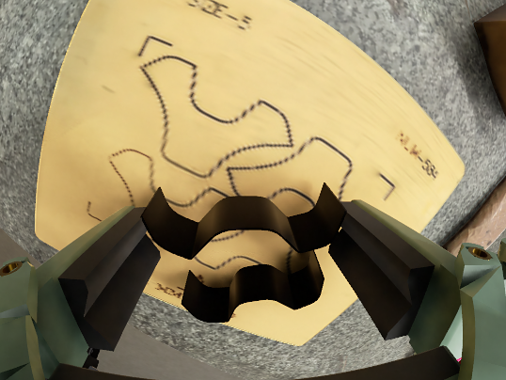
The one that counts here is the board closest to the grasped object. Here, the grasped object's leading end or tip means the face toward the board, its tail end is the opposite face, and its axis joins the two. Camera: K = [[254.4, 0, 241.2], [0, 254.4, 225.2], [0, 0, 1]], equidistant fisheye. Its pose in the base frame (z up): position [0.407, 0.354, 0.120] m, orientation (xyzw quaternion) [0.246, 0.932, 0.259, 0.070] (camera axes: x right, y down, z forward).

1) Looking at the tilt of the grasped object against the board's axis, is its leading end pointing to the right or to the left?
left
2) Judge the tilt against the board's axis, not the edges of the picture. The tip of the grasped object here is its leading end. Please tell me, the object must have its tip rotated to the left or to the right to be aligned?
To the right.
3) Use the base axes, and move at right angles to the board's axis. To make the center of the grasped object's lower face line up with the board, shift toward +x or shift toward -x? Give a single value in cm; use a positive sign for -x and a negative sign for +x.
-0.27
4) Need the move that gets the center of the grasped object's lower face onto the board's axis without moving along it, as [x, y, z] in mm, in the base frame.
[2.7, -0.4, 0.0]
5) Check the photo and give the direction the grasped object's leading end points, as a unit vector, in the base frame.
[0.01, -0.03, -1.00]
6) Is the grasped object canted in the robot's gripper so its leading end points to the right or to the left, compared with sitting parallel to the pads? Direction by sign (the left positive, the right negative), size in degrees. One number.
0
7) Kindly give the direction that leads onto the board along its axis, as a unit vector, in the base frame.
[0.00, 0.00, -1.00]
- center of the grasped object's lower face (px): x=242, y=203
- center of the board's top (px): x=237, y=197
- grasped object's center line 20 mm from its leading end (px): x=244, y=230
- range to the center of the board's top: 11.2 cm
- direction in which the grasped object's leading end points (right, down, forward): [-0.02, -0.53, 0.85]
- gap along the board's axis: 0.81 cm
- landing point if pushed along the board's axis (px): x=242, y=195
